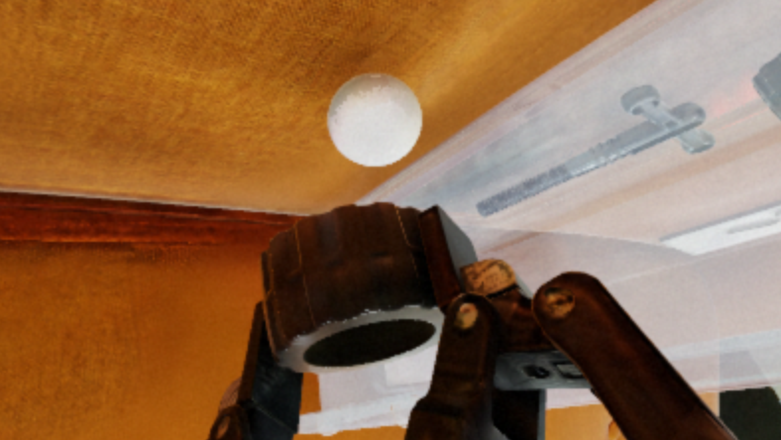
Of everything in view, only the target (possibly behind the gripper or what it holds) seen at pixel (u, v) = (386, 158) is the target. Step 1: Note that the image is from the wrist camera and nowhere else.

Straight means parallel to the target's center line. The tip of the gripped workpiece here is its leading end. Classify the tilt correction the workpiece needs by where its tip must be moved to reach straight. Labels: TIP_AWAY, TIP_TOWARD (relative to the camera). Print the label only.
TIP_TOWARD
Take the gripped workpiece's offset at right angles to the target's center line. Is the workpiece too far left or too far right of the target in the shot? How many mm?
Left, 22.2 mm
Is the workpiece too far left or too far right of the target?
left
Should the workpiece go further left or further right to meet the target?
right
